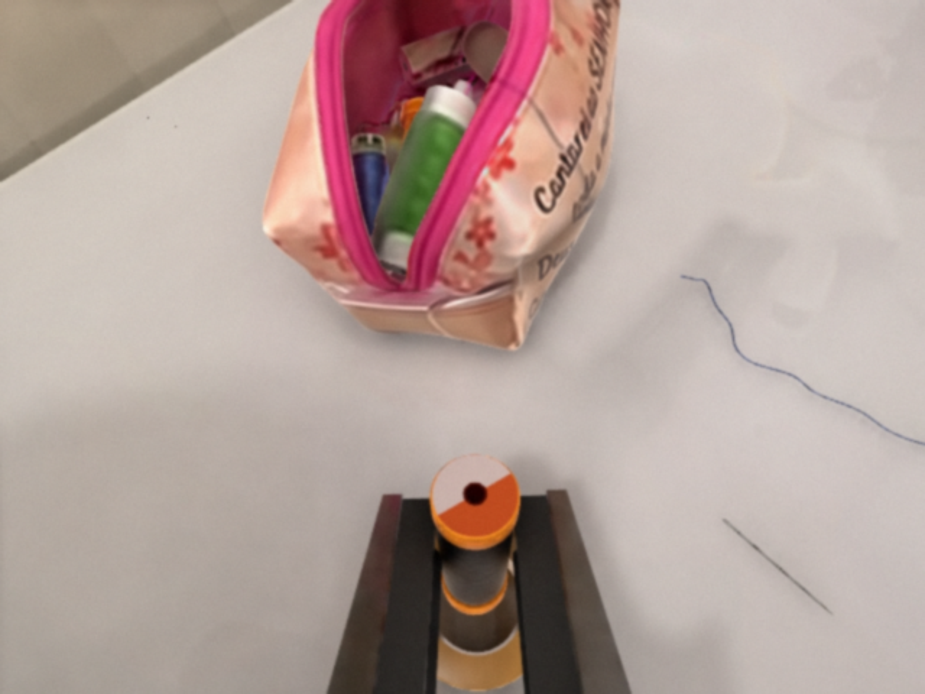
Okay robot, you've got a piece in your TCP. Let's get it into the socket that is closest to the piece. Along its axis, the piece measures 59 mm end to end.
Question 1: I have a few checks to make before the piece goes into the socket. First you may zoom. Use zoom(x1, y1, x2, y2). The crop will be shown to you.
zoom(330, 424, 600, 694)
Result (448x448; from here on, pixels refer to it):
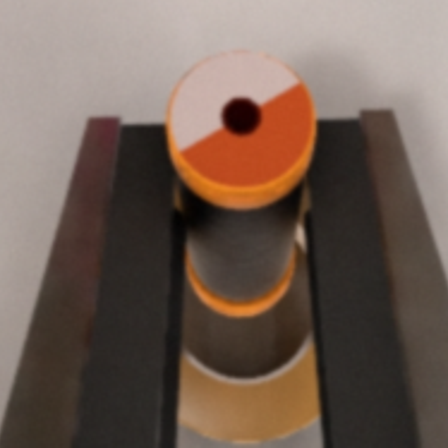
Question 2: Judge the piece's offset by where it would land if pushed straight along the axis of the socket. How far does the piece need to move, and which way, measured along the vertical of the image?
4.0 mm toward the bottom
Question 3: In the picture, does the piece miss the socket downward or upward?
It misses upward in the picture.
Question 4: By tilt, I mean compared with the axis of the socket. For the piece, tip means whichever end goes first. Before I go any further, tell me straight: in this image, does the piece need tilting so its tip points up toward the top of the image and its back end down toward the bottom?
Yes
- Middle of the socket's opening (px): [240, 287]
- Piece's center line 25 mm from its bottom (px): [240, 210]
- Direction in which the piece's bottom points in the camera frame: [0.01, 0.60, 0.80]
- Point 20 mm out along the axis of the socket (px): [240, 283]
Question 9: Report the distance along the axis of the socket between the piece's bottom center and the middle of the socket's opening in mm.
Hard to tell when looking along the axis: about 0 to 15 mm. A side view would help.
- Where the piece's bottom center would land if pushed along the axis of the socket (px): [240, 261]
